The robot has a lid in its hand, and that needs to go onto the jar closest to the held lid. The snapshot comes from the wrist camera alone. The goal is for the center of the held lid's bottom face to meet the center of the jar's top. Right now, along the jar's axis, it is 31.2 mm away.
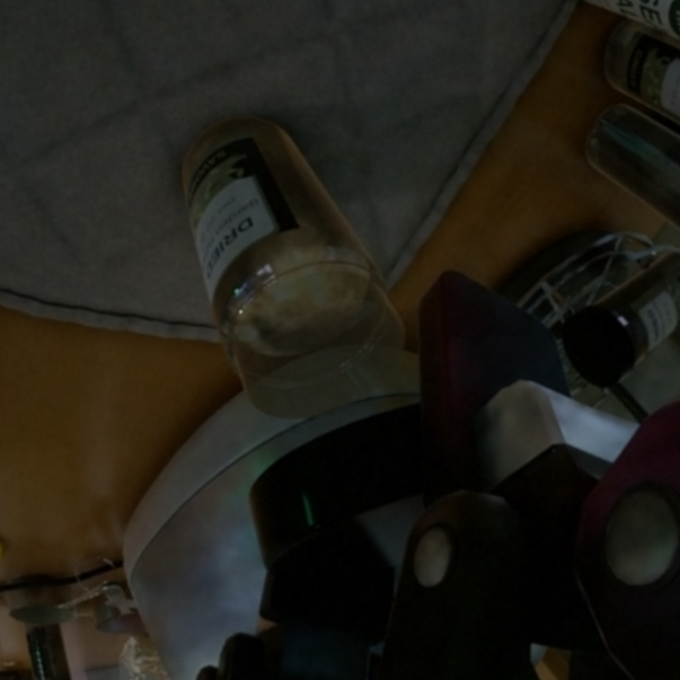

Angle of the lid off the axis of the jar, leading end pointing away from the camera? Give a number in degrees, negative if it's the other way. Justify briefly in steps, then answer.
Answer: If it were straight, the lid would be seen about 68° from end-on
It's seen about 70° from end-on
Its tail end leans 70 - 68 = 2° away from the camera, so its leading end points toward the camera
Final answer: -2
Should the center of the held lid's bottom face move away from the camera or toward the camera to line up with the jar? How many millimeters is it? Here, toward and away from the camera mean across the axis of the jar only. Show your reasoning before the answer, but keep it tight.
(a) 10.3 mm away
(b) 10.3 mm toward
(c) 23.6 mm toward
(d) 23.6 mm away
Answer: Leading end at (388, 473), jar at (328, 366)
Gap along the axis ≈ 31.2 mm
Pushed straight on, it lands at (317, 336)
Its miss has a component of 32.0 px toward the camera
Scale that way ≈ 3.1 px/mm
Offset = 32.0 / 3.1 = 10.3 mm
Final answer: a
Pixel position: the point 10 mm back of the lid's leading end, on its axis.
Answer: (409, 531)
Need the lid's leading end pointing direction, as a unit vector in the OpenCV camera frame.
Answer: [-0.30, -0.65, 0.70]
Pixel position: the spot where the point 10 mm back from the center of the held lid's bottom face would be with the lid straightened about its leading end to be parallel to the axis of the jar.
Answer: (418, 526)
